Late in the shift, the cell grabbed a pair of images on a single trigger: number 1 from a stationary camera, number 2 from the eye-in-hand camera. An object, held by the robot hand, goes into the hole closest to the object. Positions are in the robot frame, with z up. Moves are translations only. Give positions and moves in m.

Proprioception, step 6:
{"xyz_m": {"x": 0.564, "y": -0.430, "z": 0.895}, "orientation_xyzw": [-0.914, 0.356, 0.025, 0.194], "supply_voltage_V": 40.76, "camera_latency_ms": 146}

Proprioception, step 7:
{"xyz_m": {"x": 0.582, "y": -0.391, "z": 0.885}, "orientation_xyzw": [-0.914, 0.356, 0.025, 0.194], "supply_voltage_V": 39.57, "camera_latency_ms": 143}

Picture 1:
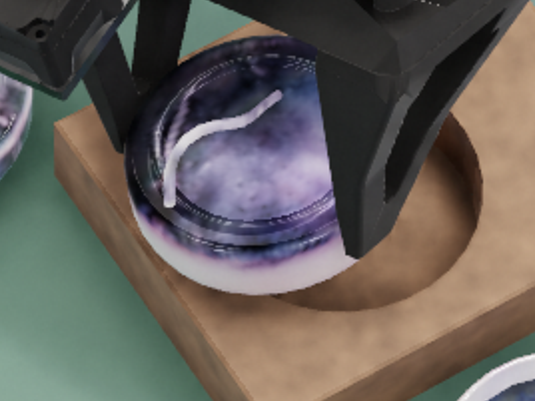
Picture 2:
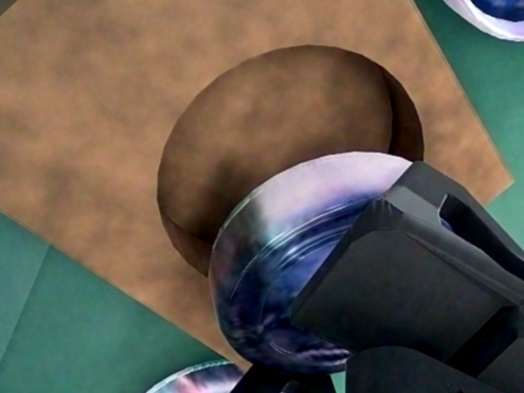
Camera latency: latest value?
143 ms

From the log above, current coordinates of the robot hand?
{"x": 0.582, "y": -0.391, "z": 0.885}

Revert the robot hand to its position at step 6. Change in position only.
{"x": -0.018, "y": -0.039, "z": 0.010}
